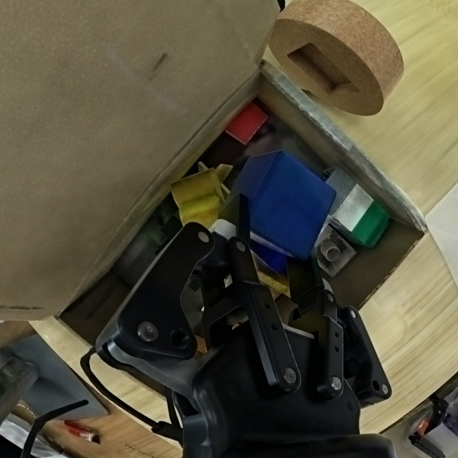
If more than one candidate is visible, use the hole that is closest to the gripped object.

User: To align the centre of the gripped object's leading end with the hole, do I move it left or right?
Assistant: Left
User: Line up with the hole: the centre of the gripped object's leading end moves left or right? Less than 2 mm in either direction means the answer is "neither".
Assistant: Left
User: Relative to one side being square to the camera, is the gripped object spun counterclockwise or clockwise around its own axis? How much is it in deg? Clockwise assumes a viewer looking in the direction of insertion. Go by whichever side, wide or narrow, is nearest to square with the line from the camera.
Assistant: Clockwise, 28°
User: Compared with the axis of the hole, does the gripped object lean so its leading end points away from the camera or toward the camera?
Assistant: Away
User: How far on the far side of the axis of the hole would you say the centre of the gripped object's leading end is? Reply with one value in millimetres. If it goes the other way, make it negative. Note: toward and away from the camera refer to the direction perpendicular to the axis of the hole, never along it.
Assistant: -13.2
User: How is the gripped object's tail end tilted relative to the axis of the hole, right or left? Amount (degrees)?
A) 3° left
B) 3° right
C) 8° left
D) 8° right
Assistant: D
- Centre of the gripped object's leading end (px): (292, 172)
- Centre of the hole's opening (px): (321, 71)
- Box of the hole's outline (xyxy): [285, 41, 360, 95]
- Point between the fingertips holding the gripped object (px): (267, 227)
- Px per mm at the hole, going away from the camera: 0.5
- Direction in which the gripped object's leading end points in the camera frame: [0.44, -0.86, 0.24]
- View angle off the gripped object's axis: 71°
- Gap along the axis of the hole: 75.8 mm
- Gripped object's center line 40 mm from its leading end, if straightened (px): (256, 221)
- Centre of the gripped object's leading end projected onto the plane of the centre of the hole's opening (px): (354, 87)
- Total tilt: 17°
